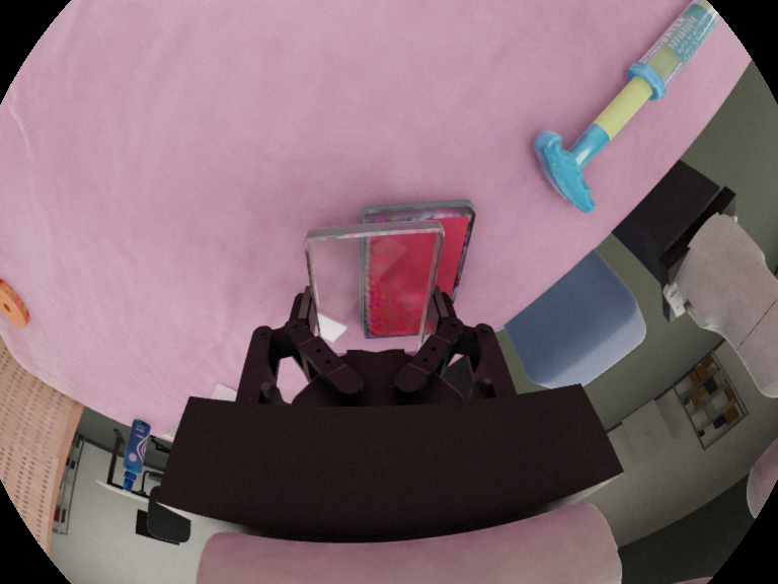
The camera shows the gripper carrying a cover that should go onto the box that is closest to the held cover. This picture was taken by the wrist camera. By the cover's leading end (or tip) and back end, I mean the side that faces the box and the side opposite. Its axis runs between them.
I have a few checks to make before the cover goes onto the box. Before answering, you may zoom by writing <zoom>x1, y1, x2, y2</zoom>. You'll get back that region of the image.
<zoom>90, 110, 520, 540</zoom>
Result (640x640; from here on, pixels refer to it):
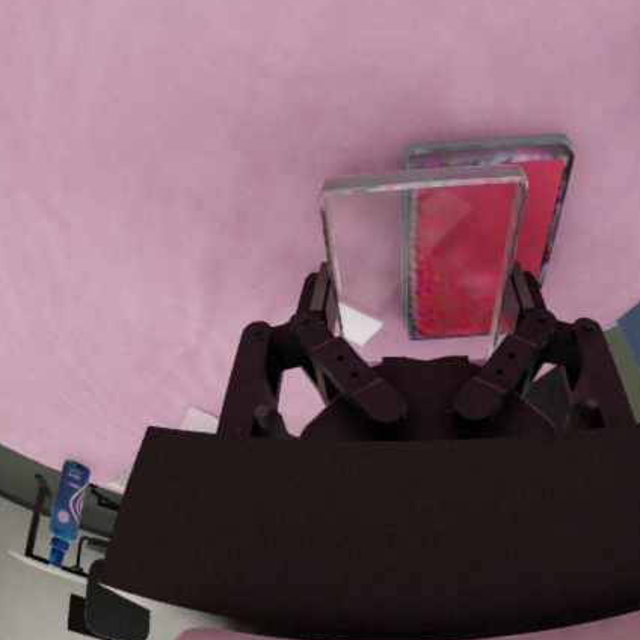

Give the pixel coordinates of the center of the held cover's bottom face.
[419, 283]

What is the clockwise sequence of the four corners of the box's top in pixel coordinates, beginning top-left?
[404, 156], [575, 156], [530, 332], [408, 342]

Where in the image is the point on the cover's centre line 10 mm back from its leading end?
[419, 298]

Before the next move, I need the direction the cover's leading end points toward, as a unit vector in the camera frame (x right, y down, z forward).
[-0.07, -0.68, 0.73]

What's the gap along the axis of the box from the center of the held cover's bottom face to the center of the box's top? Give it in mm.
15.6 mm

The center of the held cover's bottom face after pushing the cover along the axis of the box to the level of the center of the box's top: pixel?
[416, 261]

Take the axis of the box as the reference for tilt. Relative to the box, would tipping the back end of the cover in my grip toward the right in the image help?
Yes

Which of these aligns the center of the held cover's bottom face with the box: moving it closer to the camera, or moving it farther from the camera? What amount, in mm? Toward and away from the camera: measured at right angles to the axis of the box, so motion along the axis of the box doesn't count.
Farther, 8.7 mm

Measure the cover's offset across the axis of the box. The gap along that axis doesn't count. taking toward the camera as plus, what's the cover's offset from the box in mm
+8.7 mm

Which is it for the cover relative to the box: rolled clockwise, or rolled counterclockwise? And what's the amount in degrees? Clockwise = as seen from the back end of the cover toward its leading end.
Clockwise, 0.2°

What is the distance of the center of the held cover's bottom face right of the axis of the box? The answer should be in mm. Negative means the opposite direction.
-31.4

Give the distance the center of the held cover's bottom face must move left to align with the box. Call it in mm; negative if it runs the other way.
-31.4

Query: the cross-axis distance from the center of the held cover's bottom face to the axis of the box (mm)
32.6 mm
